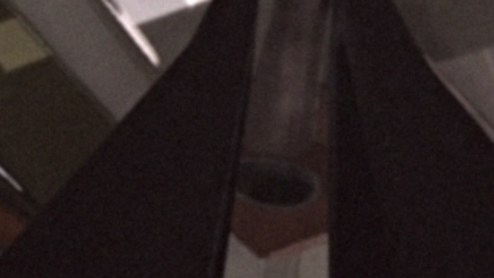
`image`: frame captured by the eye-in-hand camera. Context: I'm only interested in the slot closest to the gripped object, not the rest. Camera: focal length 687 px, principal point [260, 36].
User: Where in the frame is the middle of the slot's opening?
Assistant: [271, 183]
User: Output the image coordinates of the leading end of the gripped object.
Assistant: [272, 154]
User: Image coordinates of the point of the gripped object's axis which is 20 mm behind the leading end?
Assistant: [278, 107]
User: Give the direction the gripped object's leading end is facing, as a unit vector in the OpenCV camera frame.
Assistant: [-0.05, 0.65, 0.76]
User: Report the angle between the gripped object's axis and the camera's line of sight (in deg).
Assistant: 31
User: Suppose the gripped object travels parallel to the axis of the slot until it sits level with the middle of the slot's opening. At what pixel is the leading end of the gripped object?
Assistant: [275, 157]
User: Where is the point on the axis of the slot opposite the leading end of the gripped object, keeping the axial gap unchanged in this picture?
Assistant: [268, 180]
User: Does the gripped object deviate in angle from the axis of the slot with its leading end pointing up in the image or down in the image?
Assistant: Down
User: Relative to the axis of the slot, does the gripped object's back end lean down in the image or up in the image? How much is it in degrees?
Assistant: 22 deg up
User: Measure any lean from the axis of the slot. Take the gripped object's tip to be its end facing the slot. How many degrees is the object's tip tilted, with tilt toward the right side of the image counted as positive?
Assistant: -10°
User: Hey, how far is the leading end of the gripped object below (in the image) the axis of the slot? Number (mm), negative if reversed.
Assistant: -6.4
